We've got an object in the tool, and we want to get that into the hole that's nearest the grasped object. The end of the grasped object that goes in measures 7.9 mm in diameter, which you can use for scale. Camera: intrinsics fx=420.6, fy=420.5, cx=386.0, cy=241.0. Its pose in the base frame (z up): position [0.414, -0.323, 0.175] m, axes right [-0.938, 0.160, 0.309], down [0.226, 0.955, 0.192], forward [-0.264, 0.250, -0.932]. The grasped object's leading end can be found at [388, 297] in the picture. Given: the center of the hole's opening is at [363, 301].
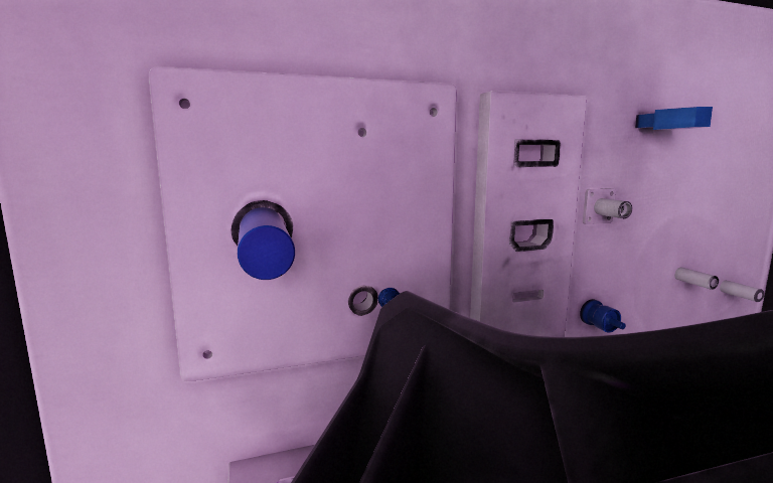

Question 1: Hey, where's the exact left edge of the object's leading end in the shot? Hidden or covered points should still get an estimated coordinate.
[377, 298]
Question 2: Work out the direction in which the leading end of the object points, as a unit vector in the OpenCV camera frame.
[-0.29, -0.23, 0.93]
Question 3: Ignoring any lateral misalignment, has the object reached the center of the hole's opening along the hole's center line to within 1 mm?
no
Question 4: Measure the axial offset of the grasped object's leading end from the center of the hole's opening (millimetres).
23.1
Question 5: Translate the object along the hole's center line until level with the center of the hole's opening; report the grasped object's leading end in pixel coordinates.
[370, 279]
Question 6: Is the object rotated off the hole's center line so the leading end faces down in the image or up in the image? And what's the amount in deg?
Hard to tell from this view: somewhere between 13° up and 17° down. I'd look again from closer, or from another side.
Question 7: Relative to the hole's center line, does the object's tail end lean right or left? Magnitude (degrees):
Hard to tell from this view: probably between 10° left and 20° right. A closer look or another angle would help.
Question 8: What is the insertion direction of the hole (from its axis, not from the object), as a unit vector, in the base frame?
[0.00, 0.00, -1.00]
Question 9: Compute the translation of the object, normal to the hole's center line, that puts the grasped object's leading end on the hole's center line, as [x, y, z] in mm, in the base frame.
[4.7, 8.4, 0.0]
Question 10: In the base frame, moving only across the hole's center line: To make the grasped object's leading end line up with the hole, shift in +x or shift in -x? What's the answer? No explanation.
+x
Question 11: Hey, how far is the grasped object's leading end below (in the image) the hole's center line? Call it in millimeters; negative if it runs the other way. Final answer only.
-9.0
